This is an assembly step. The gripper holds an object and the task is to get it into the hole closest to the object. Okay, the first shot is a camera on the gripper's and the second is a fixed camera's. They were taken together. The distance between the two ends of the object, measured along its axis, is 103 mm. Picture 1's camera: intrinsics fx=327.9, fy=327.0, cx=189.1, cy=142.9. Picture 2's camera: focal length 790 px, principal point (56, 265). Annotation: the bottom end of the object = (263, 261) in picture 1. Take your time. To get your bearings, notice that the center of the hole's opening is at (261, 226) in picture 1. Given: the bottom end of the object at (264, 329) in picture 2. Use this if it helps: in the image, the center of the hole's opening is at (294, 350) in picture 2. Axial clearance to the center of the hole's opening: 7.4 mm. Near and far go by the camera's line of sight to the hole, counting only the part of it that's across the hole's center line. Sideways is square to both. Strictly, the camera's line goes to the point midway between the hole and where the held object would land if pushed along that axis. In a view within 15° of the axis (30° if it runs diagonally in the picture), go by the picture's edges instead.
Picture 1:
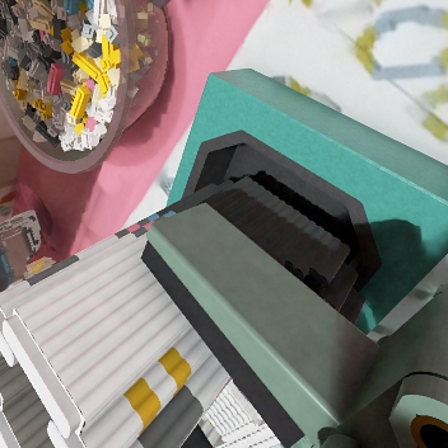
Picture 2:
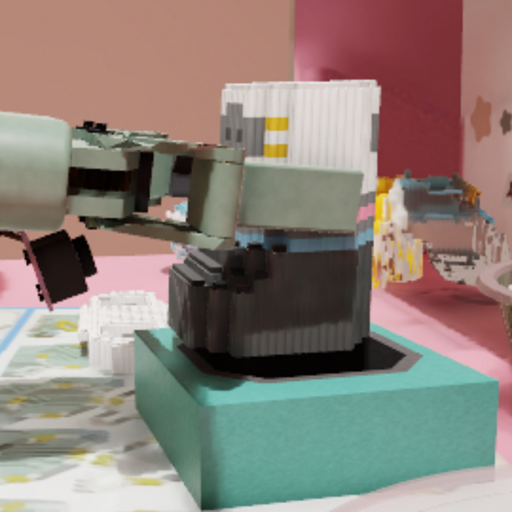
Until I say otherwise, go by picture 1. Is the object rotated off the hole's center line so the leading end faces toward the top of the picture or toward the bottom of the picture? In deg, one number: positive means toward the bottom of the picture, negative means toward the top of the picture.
1
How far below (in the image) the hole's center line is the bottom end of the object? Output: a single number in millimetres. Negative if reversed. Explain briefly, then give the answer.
Leading end at (263, 261), hole at (261, 226)
Gap along the axis ≈ 7.4 mm
Pushed straight in, it lands at (270, 253)
Its miss has a component of 25.0 px toward the bottom of the picture
Scale that way ≈ 2.27 px/mm
Offset = 25.0 / 2.27 = 11.0 mm
Answer: 11.0
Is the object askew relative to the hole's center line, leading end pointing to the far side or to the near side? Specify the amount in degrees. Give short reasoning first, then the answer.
If it were straight, the object would be seen about 42° from end-on
It's seen about 39° from end-on
Its back end leans 42 - 39 = 3° to the near side, so its leading end points to the far side
Answer: 3° to the far side
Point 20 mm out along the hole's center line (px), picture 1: (239, 246)
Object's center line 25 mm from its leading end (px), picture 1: (234, 289)
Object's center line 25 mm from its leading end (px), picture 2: (266, 273)
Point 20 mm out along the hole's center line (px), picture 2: (294, 304)
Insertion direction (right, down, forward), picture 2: [0.04, 0.98, 0.17]
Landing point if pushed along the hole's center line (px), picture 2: (264, 346)
